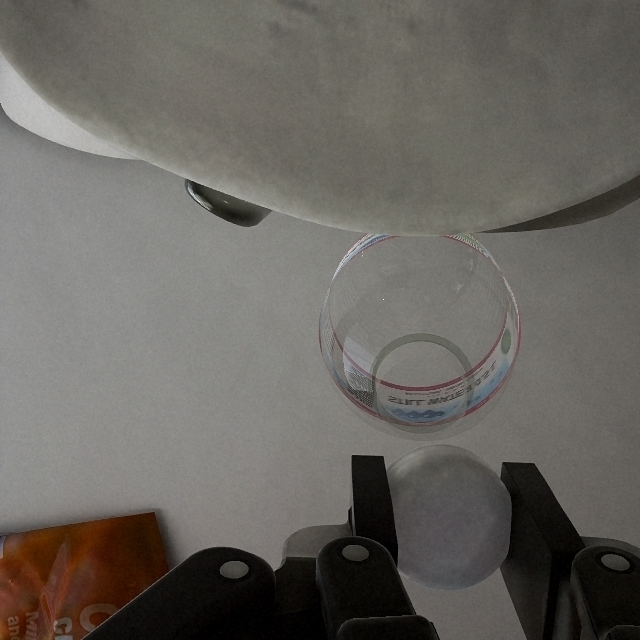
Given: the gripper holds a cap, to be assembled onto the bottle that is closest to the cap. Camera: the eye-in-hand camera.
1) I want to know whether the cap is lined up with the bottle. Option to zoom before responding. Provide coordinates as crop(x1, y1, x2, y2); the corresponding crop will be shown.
crop(220, 280, 580, 640)
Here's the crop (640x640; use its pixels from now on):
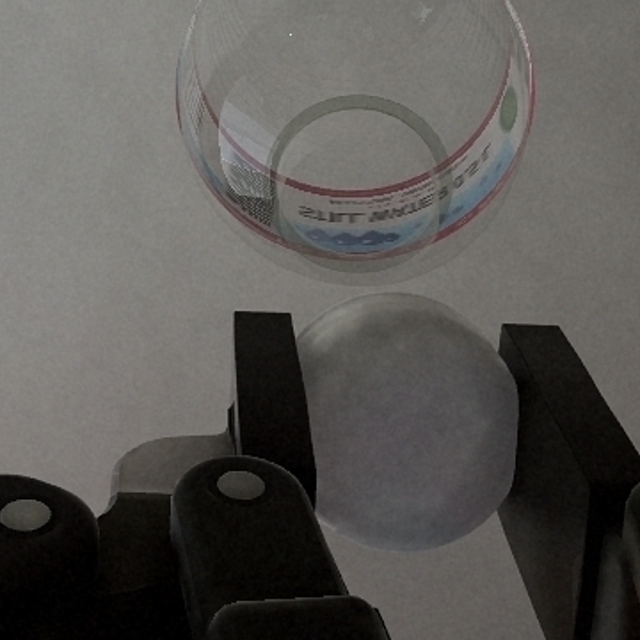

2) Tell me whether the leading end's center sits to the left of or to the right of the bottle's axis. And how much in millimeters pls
2.2 mm right

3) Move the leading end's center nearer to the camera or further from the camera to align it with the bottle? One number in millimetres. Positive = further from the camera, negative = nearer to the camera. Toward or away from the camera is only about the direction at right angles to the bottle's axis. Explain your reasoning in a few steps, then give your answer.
Leading end at (390, 407), bottle at (358, 212)
Gap along the axis ≈ 31.3 mm
Pushed straight on, it lands at (380, 295)
Its miss has a component of 84.4 px further from the camera
Scale that way ≈ 6.57 px/mm
Offset = 84.4 / 6.57 = 12.8 mm
Answer: -12.8

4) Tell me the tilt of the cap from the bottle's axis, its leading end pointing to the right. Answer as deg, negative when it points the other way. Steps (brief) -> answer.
Leading end at (390, 407)
10 mm back along its center line: (402, 431)
If it were straight, that would be at (393, 451)
The difference has a component of 10.0 px to the right
At about 8.94 px/mm, that's 10.0 / 8.94 = 1.1 mm
Its back end leans asin(1.1 / 10) = 6° that way, so its leading end points to the left
Answer: -6

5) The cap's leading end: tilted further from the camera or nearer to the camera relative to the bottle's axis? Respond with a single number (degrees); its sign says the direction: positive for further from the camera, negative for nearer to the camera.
14

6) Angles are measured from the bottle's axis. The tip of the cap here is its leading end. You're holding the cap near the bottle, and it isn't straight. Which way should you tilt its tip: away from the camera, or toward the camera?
toward

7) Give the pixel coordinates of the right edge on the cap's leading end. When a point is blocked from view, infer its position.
(508, 399)

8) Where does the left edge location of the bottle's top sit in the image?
(278, 216)

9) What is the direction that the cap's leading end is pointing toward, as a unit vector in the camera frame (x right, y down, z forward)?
[0.02, -0.02, 1.00]
